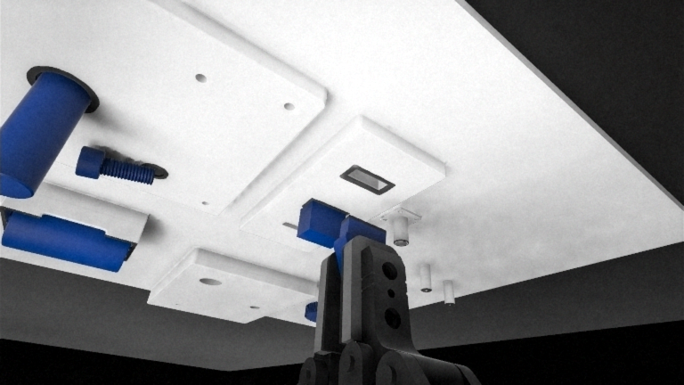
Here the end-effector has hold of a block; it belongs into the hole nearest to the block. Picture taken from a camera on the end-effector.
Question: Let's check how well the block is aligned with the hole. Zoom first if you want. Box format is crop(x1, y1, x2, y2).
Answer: crop(300, 150, 410, 260)
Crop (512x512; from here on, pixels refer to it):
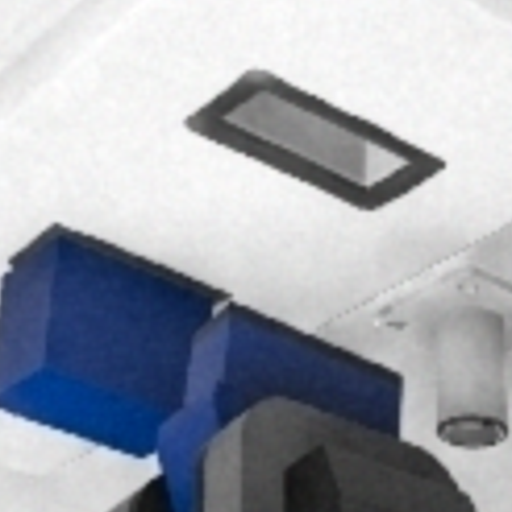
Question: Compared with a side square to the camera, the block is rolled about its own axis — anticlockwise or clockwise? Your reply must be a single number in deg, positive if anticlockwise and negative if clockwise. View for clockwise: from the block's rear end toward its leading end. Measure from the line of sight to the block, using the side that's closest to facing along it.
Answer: -30
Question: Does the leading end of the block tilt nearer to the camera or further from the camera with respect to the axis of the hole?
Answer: Further
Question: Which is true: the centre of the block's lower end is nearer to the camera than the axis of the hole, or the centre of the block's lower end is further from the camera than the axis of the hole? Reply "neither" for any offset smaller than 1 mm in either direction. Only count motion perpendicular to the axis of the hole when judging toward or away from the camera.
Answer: neither
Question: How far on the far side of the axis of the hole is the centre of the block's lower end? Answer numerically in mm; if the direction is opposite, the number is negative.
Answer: -0.1
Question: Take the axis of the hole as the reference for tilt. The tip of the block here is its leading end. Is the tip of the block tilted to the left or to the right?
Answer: The tip is tilted to the right.
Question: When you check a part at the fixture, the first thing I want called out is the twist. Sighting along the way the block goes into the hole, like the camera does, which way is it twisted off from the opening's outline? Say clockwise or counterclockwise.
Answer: counterclockwise
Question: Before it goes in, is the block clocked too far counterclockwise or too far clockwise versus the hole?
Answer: counterclockwise
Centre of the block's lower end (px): x=298, y=355
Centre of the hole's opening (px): x=317, y=144
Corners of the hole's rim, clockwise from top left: x=213, y=123, x=262, y=88, x=418, y=165, x=367, y=196
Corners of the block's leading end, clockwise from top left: x=192, y=335, x=232, y=300, x=403, y=374, x=360, y=405
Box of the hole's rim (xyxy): [213, 88, 418, 196]
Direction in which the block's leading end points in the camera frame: [0.11, -0.77, 0.63]
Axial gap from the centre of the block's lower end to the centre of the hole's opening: 23.2 mm
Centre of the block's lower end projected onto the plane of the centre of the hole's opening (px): x=306, y=143
